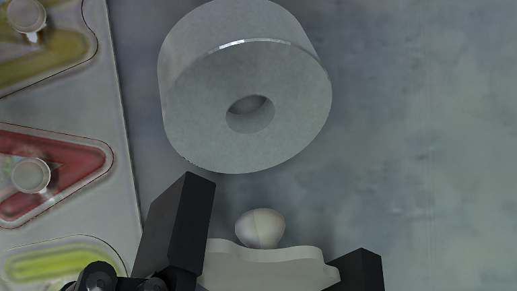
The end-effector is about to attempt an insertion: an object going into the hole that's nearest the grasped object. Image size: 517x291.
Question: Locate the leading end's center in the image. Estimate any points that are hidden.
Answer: x=258, y=213
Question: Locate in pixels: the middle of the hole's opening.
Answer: x=250, y=114
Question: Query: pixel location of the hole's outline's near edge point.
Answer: x=245, y=95
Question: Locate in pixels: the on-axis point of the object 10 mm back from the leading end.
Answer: x=263, y=251
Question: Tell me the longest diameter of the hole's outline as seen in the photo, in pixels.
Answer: 51
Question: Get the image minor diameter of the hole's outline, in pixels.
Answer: 38
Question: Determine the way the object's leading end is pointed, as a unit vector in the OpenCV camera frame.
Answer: [-0.13, -0.82, 0.55]
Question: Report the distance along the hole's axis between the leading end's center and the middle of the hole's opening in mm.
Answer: 34 mm
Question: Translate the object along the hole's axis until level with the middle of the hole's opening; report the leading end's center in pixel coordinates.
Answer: x=233, y=125
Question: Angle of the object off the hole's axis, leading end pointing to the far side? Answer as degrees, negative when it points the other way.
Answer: -11.1
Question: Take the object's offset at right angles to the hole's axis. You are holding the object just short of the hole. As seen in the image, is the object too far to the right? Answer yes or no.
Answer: No
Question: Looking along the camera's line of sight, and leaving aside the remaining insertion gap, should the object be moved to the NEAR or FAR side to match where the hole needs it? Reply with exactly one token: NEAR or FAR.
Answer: NEAR
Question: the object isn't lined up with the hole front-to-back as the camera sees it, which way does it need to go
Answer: forward, toward the camera
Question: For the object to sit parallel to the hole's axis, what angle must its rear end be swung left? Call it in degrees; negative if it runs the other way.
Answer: -6.9
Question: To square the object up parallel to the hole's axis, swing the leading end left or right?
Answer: left
